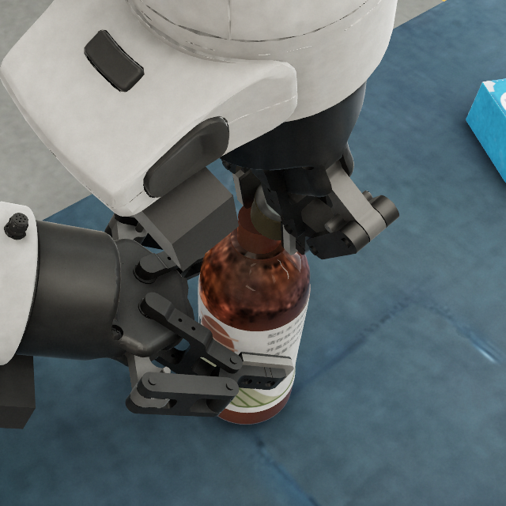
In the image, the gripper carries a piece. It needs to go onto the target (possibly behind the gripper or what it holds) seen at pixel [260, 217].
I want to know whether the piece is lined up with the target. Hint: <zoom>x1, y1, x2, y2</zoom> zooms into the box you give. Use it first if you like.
<zoom>190, 130, 350, 290</zoom>
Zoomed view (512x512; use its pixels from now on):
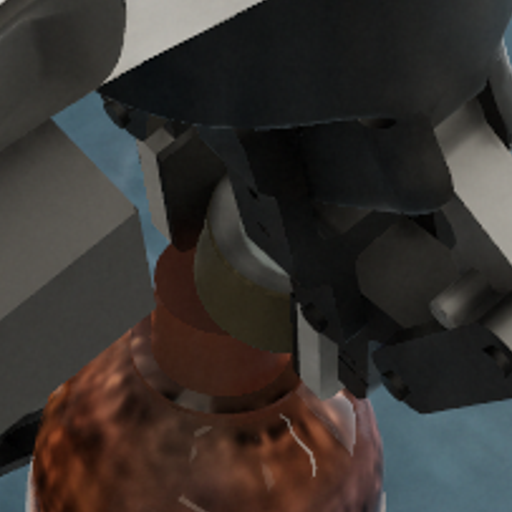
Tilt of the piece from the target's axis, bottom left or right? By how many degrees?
left, 3.0°
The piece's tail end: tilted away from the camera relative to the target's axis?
no
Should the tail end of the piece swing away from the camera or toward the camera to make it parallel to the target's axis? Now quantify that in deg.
away, 9.6°
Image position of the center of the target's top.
[227, 279]
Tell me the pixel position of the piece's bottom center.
[284, 275]
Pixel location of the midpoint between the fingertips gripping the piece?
[283, 263]
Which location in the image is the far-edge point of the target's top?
[233, 224]
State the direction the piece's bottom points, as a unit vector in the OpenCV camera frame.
[-0.09, 0.48, 0.87]
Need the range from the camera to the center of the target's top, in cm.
45.1 cm
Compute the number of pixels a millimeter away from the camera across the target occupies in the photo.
4.4
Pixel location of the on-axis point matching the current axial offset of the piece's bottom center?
[228, 262]
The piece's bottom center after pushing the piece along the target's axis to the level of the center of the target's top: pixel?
[282, 291]
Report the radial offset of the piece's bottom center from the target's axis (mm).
10 mm
